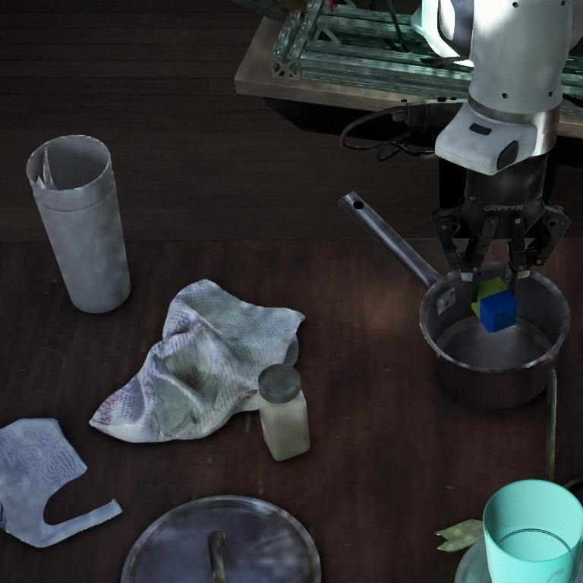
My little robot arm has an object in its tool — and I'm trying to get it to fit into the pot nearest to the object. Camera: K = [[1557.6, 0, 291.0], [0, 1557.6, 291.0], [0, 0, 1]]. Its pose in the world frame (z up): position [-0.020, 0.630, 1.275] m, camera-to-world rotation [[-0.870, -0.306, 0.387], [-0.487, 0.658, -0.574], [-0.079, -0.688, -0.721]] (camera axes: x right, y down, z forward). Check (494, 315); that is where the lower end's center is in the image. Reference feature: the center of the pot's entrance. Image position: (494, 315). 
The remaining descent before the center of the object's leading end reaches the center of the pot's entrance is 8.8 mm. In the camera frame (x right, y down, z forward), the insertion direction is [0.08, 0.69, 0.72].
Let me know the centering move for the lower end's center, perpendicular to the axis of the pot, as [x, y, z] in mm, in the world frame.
[3.3, -7.5, 0.0]

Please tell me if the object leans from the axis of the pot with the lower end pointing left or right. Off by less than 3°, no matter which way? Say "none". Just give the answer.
none

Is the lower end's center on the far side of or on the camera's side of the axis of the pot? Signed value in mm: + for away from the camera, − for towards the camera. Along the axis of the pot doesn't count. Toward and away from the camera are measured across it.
-8.2

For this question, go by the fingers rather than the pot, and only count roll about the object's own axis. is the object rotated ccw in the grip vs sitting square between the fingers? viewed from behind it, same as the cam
yes

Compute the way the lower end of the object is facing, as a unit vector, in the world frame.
[0.00, -0.02, -1.00]
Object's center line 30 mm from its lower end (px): (494, 295)
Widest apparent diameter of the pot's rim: 143 px
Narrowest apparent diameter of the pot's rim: 104 px
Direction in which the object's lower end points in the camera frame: [0.09, 0.67, 0.73]
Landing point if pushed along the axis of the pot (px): (494, 321)
